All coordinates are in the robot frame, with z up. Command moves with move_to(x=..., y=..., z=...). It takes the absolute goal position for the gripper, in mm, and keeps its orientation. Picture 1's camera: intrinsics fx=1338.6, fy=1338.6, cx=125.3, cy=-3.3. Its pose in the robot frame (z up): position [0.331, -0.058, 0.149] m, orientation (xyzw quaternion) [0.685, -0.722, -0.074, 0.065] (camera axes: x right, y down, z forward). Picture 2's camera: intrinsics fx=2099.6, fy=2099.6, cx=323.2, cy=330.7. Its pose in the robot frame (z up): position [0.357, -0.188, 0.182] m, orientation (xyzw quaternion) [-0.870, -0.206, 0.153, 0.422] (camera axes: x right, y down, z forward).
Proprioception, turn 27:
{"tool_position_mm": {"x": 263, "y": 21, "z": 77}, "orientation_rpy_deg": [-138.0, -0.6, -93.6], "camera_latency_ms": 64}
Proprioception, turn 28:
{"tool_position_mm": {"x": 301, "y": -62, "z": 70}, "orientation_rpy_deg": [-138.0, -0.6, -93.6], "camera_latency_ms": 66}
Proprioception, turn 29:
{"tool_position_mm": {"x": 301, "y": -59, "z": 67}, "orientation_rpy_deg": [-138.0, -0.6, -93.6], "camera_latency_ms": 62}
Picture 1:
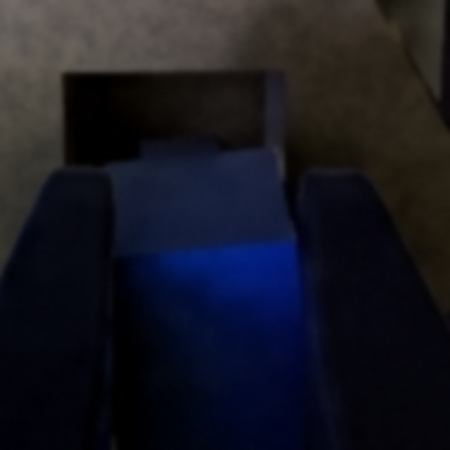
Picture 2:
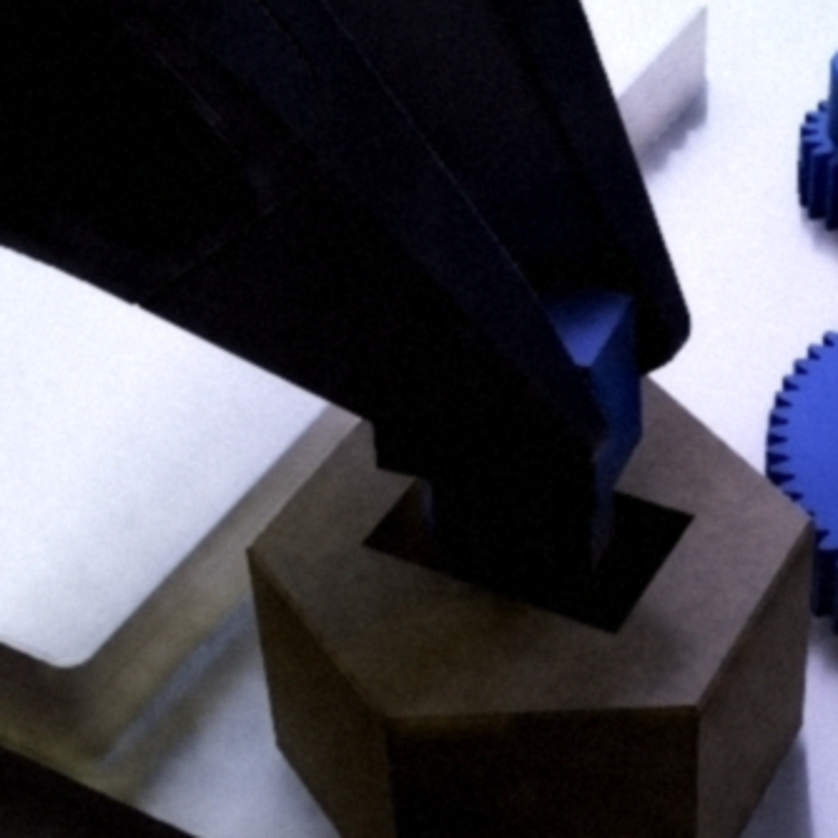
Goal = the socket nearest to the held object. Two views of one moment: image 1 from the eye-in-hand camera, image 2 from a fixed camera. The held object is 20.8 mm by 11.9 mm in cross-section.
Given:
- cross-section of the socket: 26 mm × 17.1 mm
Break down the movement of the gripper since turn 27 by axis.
{"x": 38, "y": -80, "z": -10}
